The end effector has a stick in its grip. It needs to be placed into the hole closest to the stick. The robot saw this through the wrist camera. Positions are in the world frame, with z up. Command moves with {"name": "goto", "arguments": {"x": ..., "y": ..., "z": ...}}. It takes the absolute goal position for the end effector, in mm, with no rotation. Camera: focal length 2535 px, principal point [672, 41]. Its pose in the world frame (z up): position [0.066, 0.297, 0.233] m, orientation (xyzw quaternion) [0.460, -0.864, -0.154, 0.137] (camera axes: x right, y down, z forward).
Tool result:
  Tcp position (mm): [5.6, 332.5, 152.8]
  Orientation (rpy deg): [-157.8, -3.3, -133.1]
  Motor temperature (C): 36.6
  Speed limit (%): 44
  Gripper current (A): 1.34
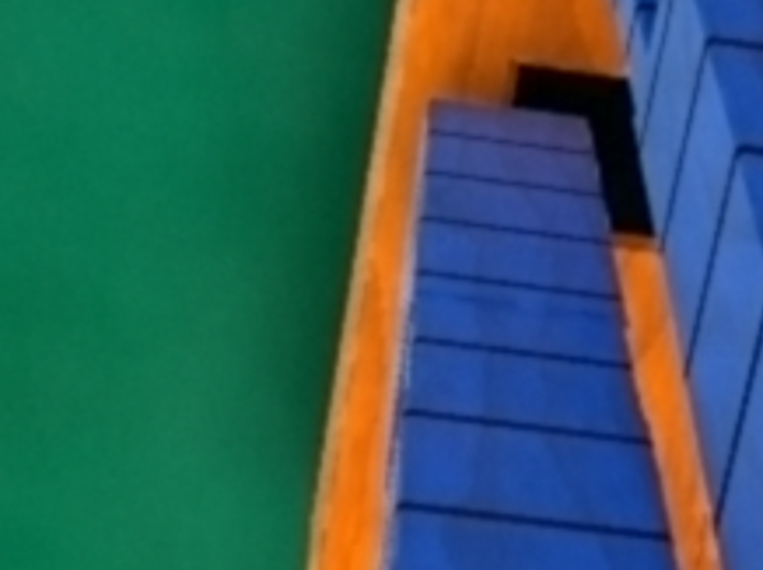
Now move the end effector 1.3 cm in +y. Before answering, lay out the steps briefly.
Now at [5.6, 332.5, 152.8]
Move by [0.0, 13.0, 0.0]
x: 5.6 + 0.0 = 5.6
y: 332.5 + 13.0 = 345.5
z: 152.8 + 0.0 = 152.8
Answer: {"name": "goto", "arguments": {"x": 5.6, "y": 345.5, "z": 152.8}}
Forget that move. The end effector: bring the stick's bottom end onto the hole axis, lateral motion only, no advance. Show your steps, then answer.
Now at [5.6, 332.5, 152.8]
Move by [-4.5, -7.2, 0.0]
x: 5.6 - 4.5 = 1.1
y: 332.5 - 7.2 = 325.3
z: 152.8 + 0.0 = 152.8
Answer: {"name": "goto", "arguments": {"x": 1.1, "y": 325.3, "z": 152.8}}
